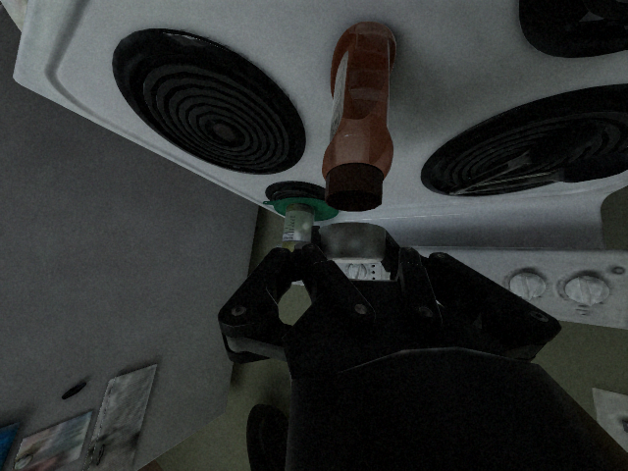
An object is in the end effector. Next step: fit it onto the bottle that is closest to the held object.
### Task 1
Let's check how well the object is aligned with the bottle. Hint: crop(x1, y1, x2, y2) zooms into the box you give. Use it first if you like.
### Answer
crop(320, 160, 430, 270)
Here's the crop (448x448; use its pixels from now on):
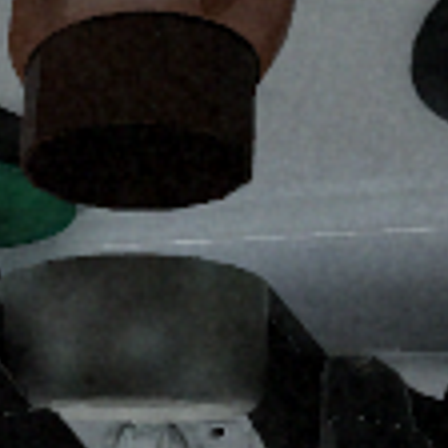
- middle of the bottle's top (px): (133, 173)
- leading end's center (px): (125, 292)
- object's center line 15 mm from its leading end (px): (125, 365)
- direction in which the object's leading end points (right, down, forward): [0.05, -0.97, 0.23]
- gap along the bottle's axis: 24.8 mm
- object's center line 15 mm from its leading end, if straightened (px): (121, 365)
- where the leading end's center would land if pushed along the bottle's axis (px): (133, 178)
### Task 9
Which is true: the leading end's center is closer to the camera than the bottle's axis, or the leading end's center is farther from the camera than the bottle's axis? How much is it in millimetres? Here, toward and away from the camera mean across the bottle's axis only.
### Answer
3.0 mm farther
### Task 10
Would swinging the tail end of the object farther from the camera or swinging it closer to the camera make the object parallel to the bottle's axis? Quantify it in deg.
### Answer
1° farther
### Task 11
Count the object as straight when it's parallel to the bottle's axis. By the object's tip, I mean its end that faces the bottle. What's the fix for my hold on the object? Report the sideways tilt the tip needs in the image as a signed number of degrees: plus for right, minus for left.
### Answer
3°
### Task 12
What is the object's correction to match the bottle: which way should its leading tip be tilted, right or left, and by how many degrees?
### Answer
Right, 3 degrees
